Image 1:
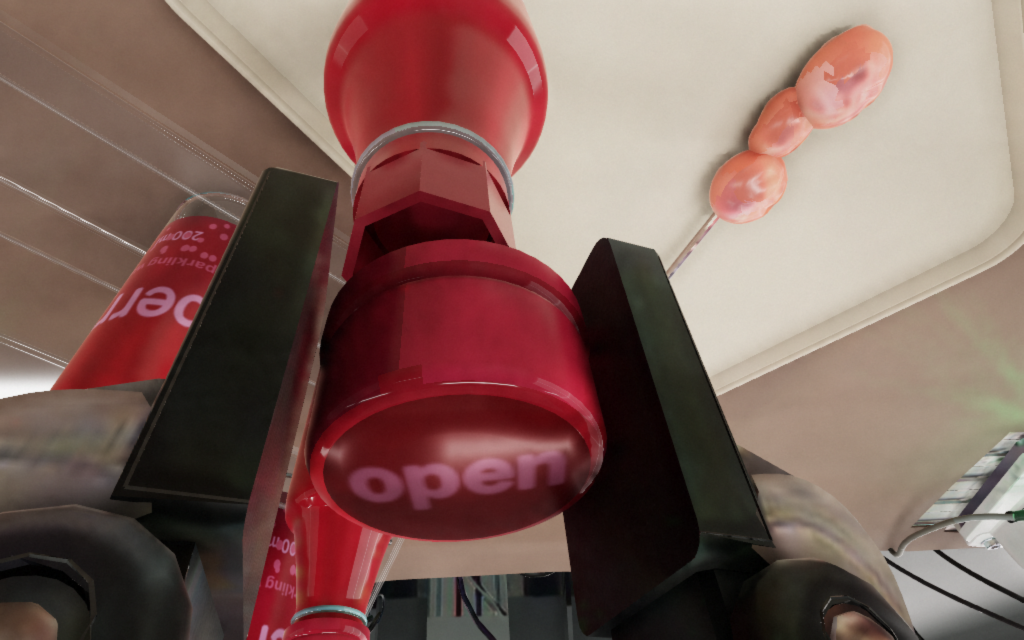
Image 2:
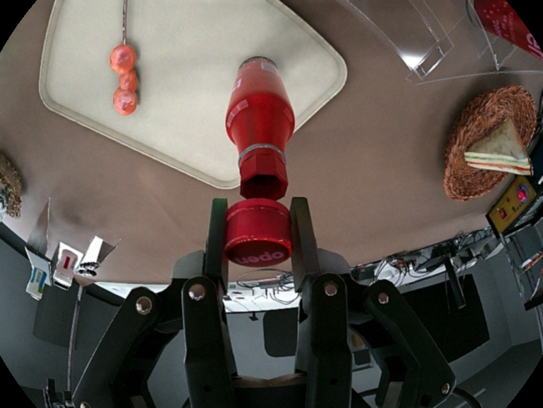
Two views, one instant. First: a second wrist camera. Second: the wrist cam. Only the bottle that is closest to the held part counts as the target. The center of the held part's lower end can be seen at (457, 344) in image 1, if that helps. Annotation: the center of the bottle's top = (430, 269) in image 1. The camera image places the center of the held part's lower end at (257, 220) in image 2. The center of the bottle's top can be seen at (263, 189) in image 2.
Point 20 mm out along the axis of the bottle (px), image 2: (265, 224)
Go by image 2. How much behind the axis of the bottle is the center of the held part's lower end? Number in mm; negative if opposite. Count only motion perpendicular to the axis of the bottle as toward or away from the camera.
+2
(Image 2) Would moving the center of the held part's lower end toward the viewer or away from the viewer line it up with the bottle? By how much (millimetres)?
2 mm toward
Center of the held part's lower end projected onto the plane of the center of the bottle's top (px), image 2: (257, 192)
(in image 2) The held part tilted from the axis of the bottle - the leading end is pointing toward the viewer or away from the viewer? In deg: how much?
1.3° away
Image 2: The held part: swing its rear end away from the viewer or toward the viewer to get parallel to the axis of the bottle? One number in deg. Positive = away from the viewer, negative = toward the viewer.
+1.3
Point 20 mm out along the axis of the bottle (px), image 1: (425, 377)
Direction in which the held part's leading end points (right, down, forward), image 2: [-0.05, -0.77, 0.64]
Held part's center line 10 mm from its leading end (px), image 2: (258, 239)
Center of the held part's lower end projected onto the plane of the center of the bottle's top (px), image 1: (456, 261)
